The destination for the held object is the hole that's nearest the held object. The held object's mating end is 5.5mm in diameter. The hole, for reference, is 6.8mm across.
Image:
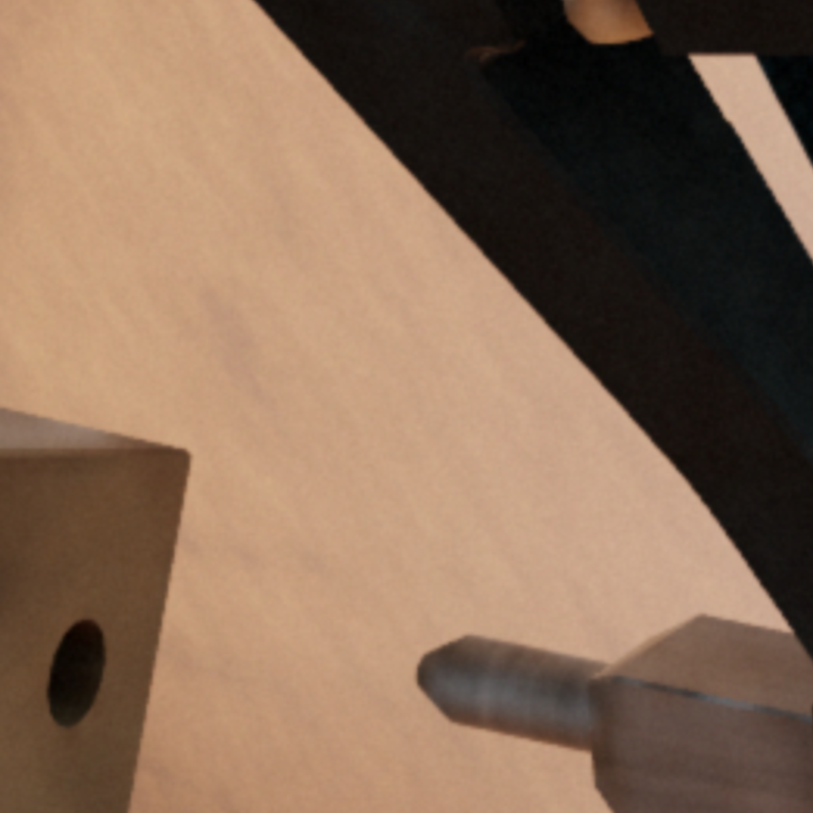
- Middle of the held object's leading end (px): [423, 670]
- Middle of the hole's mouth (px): [76, 673]
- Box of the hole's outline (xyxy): [47, 618, 105, 727]
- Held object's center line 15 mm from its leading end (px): [633, 715]
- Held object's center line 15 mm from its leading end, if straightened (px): [645, 723]
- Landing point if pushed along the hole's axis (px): [106, 595]

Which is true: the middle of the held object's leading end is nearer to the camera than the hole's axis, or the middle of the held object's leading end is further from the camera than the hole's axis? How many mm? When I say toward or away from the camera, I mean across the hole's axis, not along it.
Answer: 1.4 mm further

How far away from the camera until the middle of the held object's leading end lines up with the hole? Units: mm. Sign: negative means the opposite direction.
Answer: -1.4

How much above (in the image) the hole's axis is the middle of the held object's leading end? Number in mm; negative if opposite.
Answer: 5.1

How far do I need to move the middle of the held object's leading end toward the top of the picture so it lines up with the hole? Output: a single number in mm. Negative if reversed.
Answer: -5.1

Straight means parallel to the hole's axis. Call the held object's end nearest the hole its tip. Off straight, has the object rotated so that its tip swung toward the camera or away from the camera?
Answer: Away from the camera

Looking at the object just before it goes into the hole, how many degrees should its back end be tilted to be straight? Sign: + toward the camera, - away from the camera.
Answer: -6°
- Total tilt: 7°
